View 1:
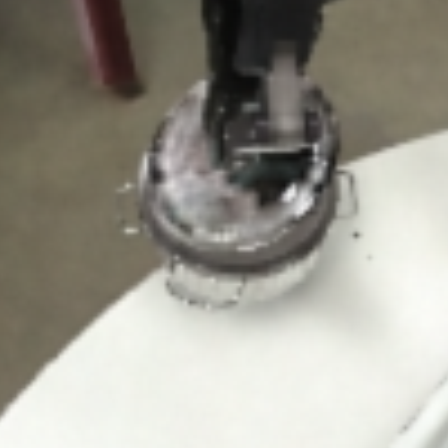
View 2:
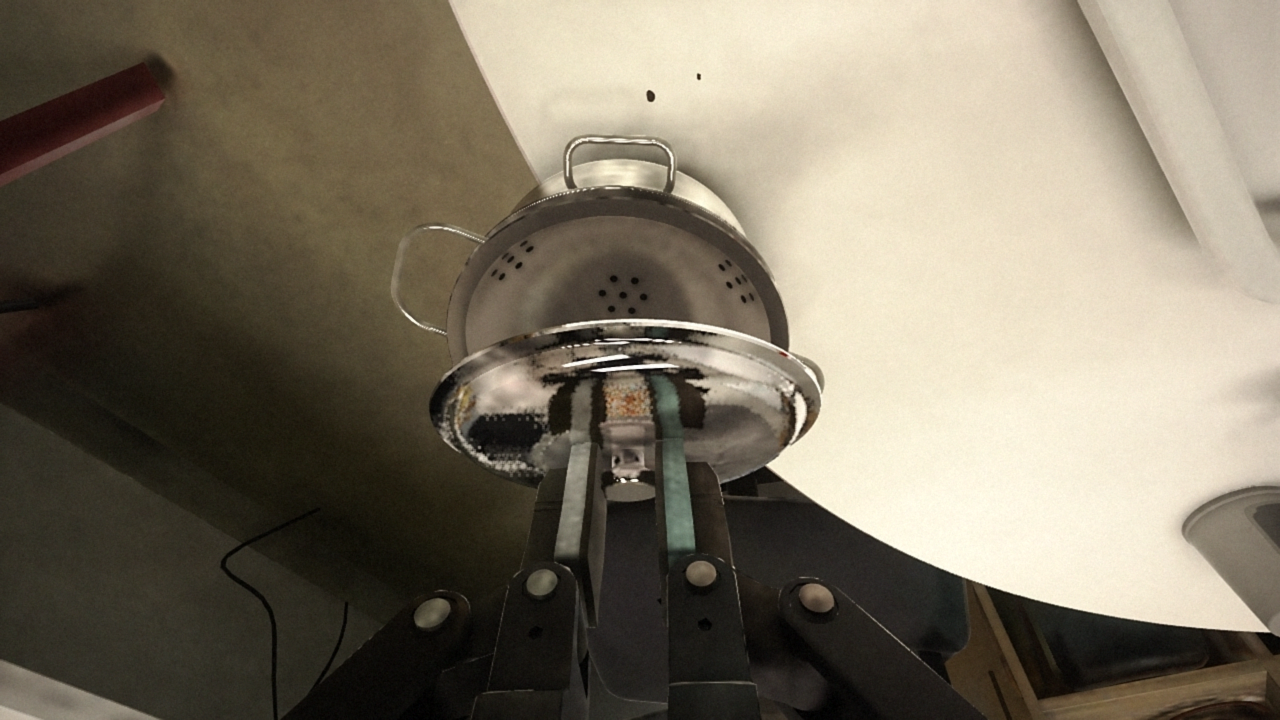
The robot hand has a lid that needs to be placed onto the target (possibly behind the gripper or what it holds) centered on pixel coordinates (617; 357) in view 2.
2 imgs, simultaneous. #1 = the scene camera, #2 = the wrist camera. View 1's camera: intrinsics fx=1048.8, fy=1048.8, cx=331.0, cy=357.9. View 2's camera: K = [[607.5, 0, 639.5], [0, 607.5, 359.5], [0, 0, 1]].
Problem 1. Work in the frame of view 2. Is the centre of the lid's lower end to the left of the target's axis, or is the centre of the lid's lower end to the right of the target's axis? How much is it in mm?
3.9 mm right
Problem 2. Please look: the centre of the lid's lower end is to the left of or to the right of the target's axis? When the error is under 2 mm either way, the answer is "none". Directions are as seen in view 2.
right
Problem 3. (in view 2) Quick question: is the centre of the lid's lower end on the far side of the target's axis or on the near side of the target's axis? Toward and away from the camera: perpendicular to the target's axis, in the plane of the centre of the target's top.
near side
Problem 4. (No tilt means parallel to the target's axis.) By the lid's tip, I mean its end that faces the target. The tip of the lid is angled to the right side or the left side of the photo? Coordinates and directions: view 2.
It is angled to the left side.
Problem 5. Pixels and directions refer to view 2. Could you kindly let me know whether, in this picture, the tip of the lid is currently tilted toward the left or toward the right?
The tip is tilted toward the left.
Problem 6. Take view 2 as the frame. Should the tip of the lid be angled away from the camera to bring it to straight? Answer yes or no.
yes
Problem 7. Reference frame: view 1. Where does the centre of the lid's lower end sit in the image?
(240, 156)
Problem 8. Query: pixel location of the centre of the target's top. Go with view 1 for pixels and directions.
(238, 184)
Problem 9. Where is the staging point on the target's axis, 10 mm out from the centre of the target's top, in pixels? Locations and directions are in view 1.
(237, 172)
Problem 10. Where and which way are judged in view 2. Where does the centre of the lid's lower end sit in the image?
(627, 423)
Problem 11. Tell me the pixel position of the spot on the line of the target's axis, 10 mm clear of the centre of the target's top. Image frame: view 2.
(615, 379)
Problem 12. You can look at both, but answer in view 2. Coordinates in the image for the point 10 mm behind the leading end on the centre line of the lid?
(628, 459)
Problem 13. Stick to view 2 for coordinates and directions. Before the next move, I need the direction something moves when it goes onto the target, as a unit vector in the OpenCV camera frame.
[0.03, -0.63, 0.77]
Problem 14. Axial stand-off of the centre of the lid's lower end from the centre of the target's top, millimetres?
28.7 mm
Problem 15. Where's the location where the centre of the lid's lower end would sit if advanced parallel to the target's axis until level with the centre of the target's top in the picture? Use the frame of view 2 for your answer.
(631, 353)
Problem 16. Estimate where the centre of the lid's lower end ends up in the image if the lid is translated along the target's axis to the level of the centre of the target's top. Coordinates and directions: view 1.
(242, 191)
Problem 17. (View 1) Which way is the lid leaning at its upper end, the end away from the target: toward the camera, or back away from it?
Toward the camera
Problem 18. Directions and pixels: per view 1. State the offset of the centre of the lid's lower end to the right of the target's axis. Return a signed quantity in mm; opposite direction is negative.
1.8
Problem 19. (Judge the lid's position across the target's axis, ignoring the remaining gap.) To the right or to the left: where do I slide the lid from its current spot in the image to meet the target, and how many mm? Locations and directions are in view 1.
To the left, 1.8 mm
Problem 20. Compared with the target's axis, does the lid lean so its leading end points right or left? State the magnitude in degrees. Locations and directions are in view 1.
21° right
